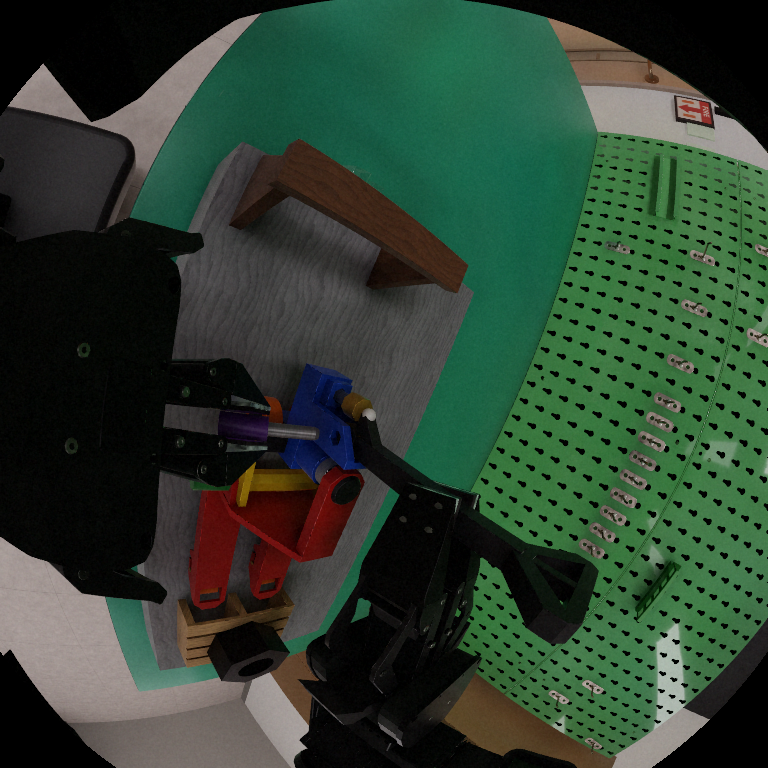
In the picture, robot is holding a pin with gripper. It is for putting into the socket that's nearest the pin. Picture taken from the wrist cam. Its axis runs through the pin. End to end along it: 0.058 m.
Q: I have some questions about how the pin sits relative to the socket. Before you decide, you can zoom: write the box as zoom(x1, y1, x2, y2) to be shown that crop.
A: zoom(260, 390, 360, 490)
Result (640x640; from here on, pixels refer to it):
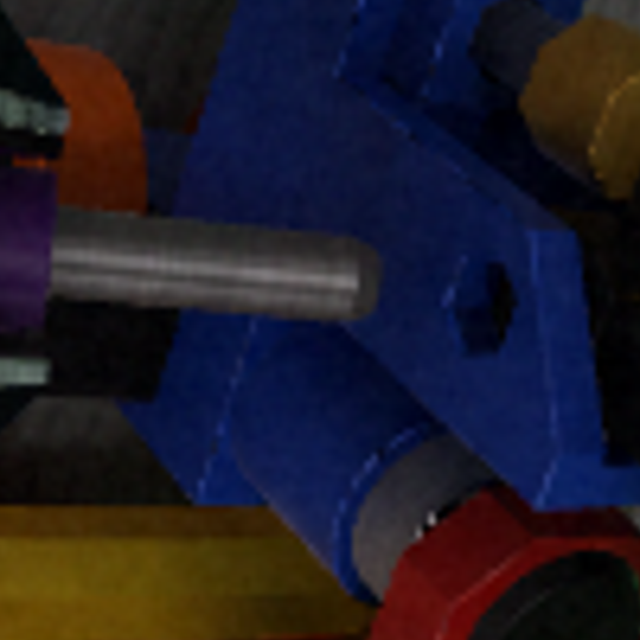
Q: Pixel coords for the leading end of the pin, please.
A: (373, 281)
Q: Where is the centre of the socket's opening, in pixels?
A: (479, 304)
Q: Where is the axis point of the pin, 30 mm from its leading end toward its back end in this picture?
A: (49, 250)
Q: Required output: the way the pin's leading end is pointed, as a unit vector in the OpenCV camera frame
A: [0.91, 0.13, 0.40]
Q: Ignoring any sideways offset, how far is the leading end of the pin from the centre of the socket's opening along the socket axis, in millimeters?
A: 4.5 mm
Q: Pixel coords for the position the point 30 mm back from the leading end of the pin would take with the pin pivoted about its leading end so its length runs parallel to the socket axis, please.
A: (85, 254)
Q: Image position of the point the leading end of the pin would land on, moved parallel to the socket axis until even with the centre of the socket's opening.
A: (412, 284)
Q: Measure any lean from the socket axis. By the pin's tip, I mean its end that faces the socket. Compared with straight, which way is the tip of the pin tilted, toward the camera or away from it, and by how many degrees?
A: Toward the camera, 22°
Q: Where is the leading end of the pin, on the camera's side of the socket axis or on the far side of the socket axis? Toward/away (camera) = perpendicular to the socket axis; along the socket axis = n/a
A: far side
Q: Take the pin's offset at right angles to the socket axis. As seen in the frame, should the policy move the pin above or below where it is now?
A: Below
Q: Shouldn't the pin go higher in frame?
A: No
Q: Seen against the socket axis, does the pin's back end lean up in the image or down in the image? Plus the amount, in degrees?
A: 0°
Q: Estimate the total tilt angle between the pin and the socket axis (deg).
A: 22°
